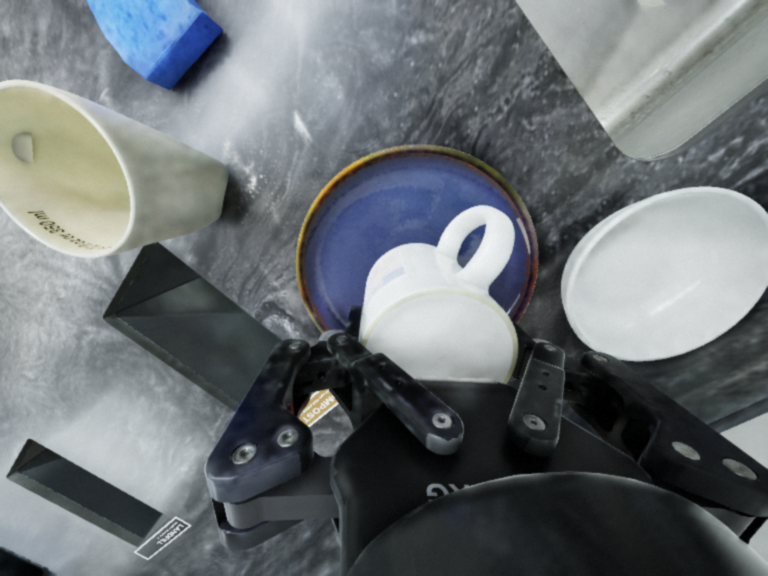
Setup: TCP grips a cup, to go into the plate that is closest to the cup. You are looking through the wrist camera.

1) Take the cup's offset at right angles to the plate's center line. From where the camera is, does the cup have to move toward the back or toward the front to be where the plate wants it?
front

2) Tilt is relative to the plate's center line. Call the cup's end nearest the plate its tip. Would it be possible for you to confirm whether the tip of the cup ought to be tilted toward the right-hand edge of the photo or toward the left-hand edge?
It ought to be tilted toward the right-hand edge.

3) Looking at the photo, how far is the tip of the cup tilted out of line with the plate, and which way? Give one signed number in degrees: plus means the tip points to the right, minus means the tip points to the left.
-5°

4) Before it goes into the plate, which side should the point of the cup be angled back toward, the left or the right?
It should be angled back toward the right.
